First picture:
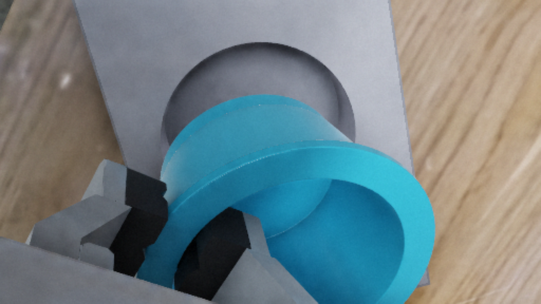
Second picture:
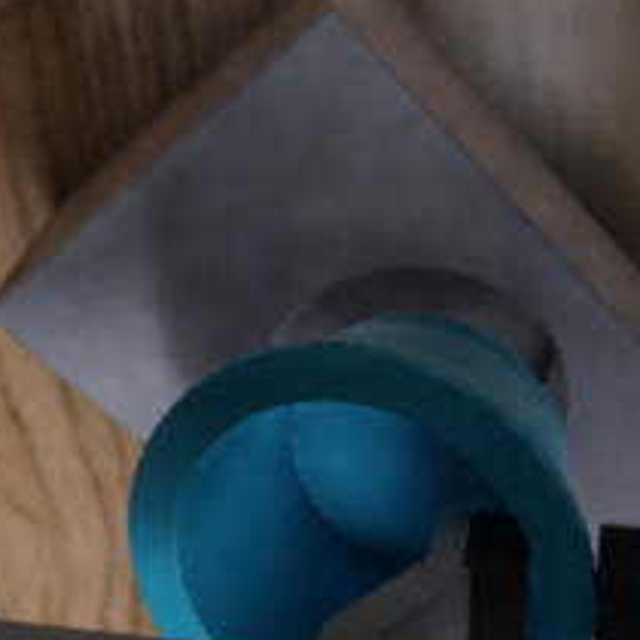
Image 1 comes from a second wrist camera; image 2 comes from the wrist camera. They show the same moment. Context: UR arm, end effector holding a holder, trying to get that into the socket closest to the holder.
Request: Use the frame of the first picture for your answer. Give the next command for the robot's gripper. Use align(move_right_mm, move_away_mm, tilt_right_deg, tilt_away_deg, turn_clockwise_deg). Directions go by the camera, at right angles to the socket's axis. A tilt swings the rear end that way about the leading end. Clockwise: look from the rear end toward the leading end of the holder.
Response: align(5.3, -2.1, -4, -17, 0)
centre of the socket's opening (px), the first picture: [259, 140]
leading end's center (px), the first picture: [252, 174]
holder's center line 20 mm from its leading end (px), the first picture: [269, 217]
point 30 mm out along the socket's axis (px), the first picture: [270, 172]
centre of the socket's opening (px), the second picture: [412, 404]
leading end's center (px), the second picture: [423, 448]
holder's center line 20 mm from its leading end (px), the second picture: [392, 502]
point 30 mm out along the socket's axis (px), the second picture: [409, 499]
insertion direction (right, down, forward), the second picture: [-0.01, -0.47, 0.89]
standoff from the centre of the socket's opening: 22 mm
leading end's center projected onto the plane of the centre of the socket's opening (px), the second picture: [424, 383]
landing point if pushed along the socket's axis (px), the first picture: [246, 150]
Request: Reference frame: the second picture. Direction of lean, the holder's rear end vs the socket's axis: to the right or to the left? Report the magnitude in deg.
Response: left, 15°
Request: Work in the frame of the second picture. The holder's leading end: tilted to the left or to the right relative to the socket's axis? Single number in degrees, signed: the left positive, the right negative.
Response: -15
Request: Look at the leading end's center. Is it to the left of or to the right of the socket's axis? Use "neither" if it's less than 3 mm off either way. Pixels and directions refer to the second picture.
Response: neither
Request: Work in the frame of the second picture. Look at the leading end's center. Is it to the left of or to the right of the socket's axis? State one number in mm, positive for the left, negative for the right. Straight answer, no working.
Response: -2
